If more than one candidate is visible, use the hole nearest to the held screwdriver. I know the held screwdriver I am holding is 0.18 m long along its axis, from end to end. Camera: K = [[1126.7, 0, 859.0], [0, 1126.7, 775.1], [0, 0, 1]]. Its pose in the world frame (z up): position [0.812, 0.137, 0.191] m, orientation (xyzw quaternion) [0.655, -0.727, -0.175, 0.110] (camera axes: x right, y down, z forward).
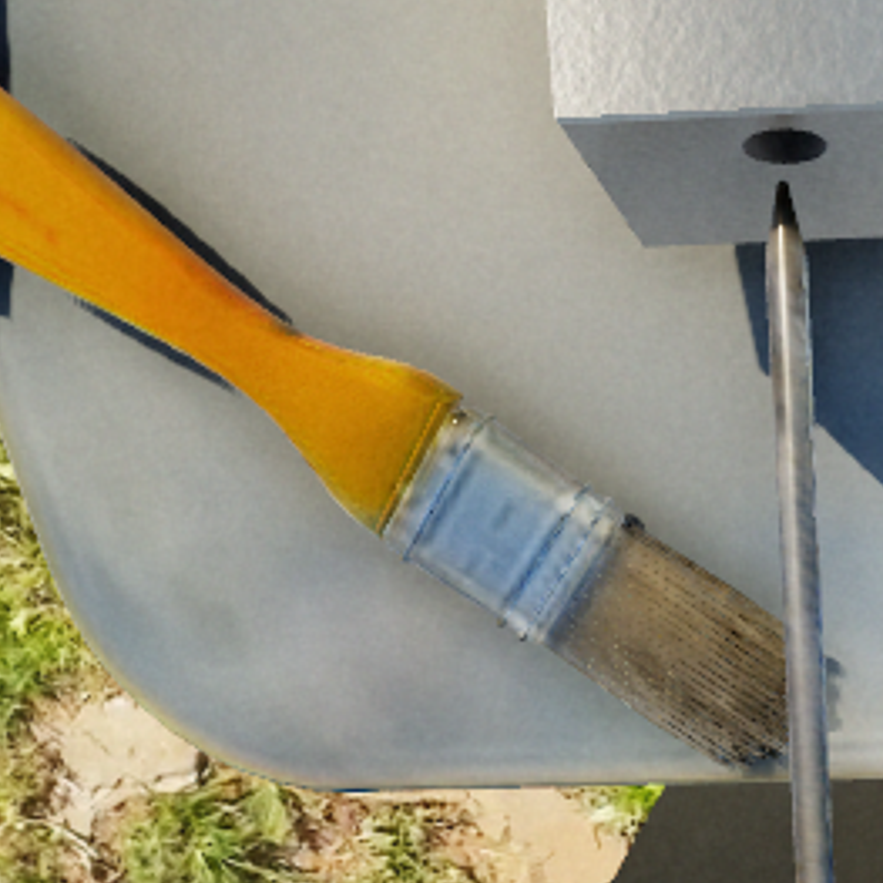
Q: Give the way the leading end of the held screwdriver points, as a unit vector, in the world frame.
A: [0.97, -0.07, -0.24]

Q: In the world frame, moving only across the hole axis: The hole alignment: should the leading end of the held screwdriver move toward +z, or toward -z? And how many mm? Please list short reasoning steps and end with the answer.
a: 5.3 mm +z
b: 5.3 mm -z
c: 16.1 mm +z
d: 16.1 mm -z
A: Move to the right ≈ 0.4 mm, along [-0.10, -0.99, -0.13]
Move further from the camera ≈ -5.6 mm, along [-0.24, 0.15, -0.96]
z: 0.4 × -0.13 + -5.6 × -0.96 = 5.3 mm
Answer: a

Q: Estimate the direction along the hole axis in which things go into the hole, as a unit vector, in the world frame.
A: [0.97, -0.06, -0.25]

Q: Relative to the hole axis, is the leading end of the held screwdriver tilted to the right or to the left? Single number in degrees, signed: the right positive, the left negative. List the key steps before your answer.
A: Leading end at (782, 182)
50 mm back along its center line: (800, 631)
If it were straight, that would be at (801, 632)
The difference has a component of 1.0 px to the left
At about 8.41 px/mm, that's 1.0 / 8.41 = 0.1 mm
Its tail end leans asin(0.1 / 50) = 0° that way
Answer: 0

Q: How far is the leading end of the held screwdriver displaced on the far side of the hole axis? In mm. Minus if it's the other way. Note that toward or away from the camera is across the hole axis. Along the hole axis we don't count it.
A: 5.6

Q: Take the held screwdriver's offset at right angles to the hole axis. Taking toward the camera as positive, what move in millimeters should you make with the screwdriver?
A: 5.6 mm

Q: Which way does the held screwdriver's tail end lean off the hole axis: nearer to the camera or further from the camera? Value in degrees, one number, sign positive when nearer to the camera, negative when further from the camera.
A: -1

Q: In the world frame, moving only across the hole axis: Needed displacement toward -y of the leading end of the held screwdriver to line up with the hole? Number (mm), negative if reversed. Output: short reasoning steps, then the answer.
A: Move to the right ≈ 0.4 mm, along [-0.10, -0.99, -0.13]
Move further from the camera ≈ -5.6 mm, along [-0.24, 0.15, -0.96]
y: 0.4 × -0.99 + -5.6 × 0.15 = -1.2 mm
Answer: 1.2
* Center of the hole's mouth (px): (785, 147)
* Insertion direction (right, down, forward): [-0.03, -0.99, -0.15]
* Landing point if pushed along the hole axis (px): (782, 167)
